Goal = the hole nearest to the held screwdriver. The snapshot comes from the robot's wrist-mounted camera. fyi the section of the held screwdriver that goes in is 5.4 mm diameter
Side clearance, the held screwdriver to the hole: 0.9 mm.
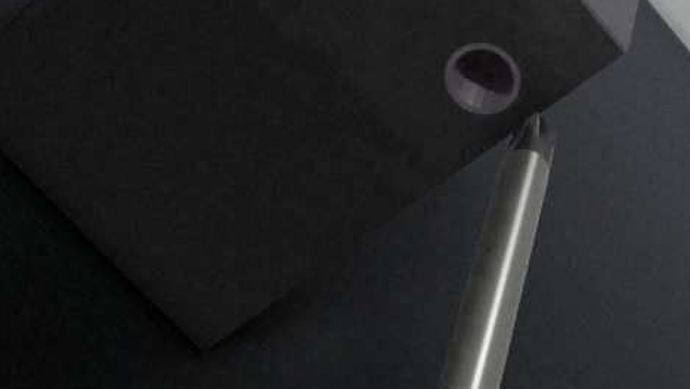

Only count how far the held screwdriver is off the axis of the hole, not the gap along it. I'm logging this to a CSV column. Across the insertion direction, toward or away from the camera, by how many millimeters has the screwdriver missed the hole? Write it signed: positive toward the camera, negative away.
-1.6
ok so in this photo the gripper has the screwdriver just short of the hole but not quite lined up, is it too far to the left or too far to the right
too far to the right
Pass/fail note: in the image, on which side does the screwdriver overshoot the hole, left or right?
Right
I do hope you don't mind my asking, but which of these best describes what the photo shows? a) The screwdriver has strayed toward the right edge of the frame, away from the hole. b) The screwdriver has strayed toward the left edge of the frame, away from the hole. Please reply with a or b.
a
